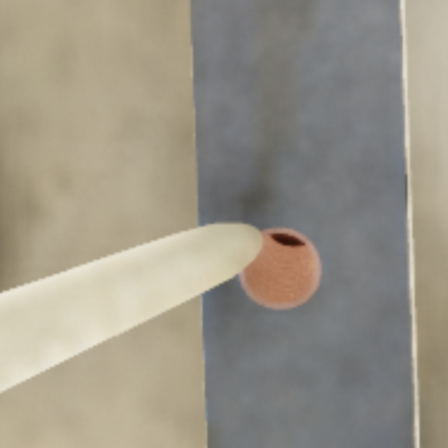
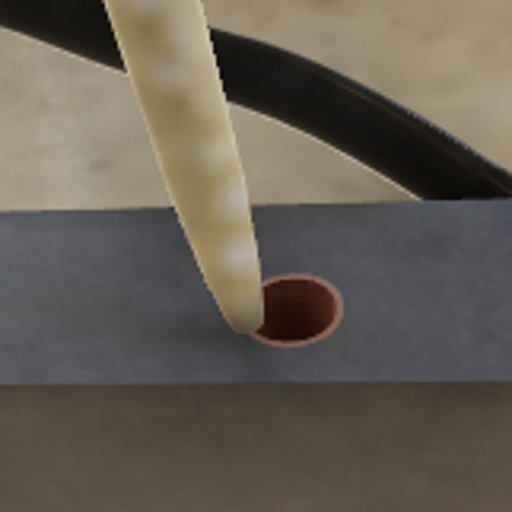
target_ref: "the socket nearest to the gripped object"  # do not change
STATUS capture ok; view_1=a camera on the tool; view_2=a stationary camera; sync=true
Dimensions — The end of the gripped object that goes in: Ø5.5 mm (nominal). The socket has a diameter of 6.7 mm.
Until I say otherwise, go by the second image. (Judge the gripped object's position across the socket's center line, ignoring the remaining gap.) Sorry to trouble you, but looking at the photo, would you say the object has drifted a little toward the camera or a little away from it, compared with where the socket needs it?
toward
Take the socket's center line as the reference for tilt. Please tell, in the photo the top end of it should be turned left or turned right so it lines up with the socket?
right
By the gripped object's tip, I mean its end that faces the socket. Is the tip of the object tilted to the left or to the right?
The tip is tilted to the right.
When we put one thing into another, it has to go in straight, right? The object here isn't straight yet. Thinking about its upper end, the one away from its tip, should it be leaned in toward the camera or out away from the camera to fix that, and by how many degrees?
Out away from the camera, 7 degrees.
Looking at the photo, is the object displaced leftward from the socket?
Yes
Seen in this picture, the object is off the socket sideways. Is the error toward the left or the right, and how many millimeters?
Toward the left, 3.3 mm
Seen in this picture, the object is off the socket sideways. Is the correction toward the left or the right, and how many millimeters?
Toward the right, 3.3 mm
